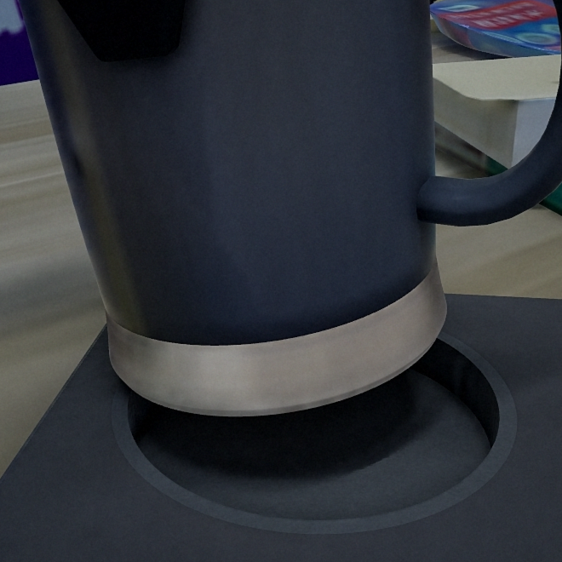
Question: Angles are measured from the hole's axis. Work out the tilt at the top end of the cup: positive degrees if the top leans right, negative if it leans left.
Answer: -7°

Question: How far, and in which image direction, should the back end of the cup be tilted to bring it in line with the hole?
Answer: 7° to the right

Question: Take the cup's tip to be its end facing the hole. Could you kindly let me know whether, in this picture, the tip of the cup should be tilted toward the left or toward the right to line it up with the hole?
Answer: The tip should be tilted toward the left.

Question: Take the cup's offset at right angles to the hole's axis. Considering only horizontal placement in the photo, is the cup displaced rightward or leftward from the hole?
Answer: It's displaced leftward.

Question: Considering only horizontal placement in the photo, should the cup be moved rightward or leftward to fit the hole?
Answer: It should be moved rightward.

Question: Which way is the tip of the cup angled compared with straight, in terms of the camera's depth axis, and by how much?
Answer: Toward the camera, 2°

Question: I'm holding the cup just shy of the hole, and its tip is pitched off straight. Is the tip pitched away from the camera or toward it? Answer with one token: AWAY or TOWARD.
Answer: TOWARD

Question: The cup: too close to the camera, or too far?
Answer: Too far

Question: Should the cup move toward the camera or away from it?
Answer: toward
